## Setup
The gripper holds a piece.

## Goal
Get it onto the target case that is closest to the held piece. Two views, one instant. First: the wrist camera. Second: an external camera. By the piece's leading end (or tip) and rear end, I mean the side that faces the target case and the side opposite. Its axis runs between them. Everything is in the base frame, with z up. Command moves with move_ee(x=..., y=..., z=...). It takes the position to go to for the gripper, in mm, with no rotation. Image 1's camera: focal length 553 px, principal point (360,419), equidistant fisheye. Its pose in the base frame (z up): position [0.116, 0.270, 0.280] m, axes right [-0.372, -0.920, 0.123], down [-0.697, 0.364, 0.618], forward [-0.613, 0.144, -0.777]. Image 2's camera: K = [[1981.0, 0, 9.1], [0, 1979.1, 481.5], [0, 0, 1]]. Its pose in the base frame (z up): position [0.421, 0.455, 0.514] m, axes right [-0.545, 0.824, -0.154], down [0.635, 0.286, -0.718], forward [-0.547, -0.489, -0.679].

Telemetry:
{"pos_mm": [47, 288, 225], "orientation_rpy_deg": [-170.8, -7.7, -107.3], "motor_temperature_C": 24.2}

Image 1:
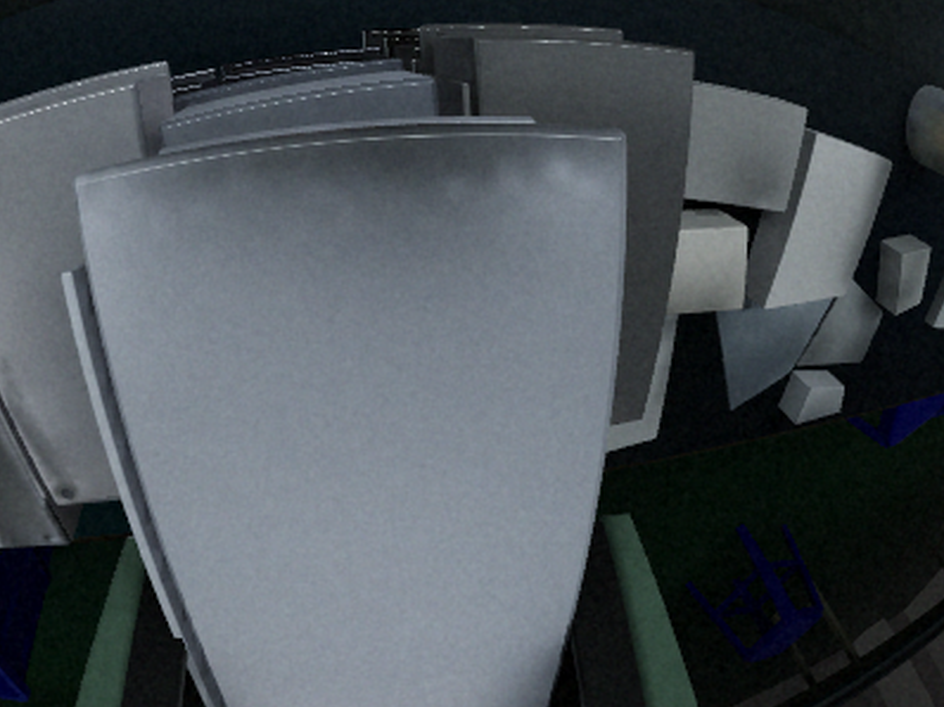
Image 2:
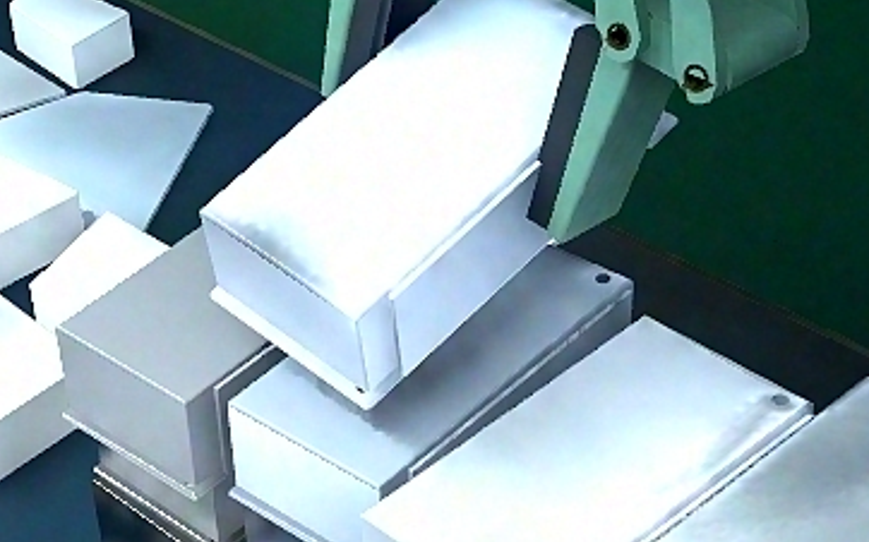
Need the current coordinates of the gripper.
[47, 288, 225]
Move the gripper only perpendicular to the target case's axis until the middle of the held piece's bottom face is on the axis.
move_ee(x=54, y=289, z=225)
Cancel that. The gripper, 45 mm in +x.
move_ee(x=92, y=288, z=225)
